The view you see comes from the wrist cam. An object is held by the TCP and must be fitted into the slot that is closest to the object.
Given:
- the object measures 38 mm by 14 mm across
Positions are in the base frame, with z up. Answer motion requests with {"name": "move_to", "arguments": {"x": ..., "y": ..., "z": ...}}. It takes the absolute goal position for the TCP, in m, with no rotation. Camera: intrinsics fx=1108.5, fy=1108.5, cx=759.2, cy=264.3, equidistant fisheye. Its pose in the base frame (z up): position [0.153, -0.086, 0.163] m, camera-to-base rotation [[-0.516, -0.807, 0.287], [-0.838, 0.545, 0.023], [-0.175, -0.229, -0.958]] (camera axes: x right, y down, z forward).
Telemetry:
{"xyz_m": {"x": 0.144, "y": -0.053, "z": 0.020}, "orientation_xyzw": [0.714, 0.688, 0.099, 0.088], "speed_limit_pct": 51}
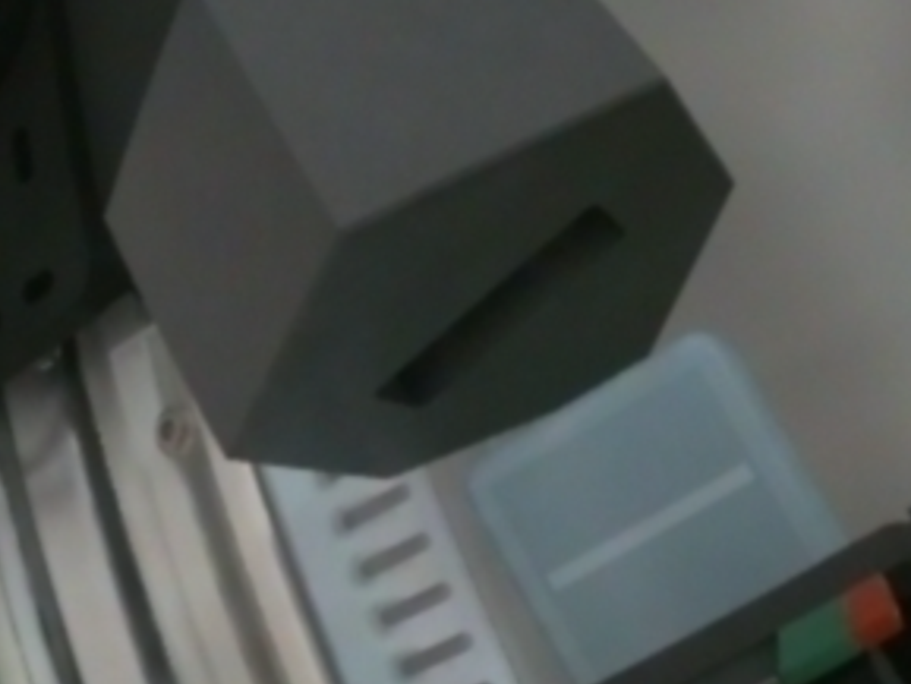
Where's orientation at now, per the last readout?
[0.714, 0.688, 0.099, 0.088]
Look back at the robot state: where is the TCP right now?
{"x": 0.144, "y": -0.053, "z": 0.020}
